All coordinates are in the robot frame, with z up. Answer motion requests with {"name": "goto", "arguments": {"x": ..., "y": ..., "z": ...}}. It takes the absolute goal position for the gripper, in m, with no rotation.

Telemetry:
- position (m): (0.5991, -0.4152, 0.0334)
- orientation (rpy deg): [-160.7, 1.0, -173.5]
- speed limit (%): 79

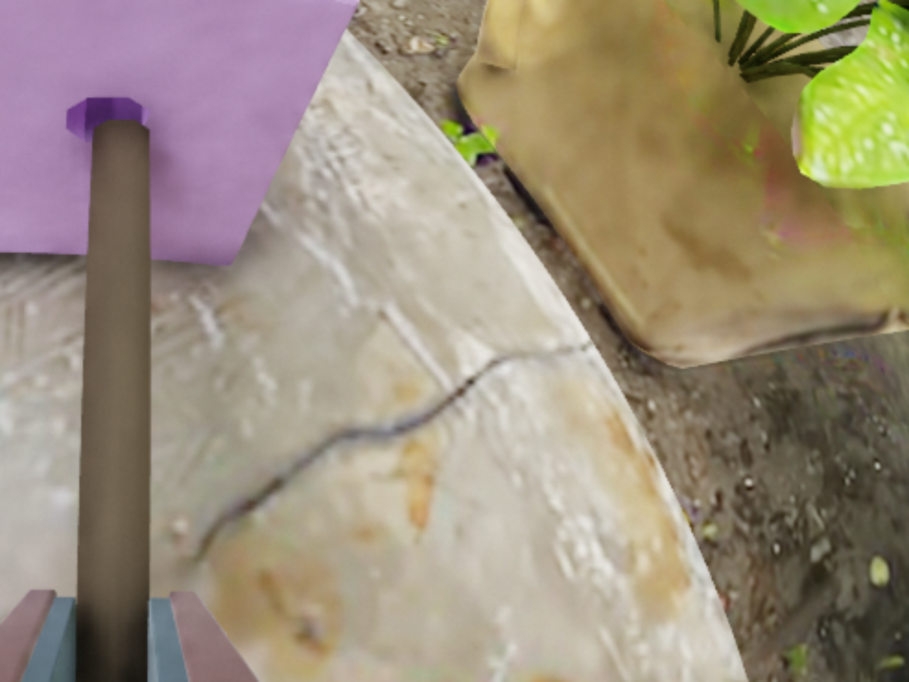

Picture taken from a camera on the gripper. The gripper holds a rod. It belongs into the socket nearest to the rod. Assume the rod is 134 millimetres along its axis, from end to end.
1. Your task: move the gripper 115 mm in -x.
{"name": "goto", "arguments": {"x": 0.4841, "y": -0.4152, "z": 0.0334}}
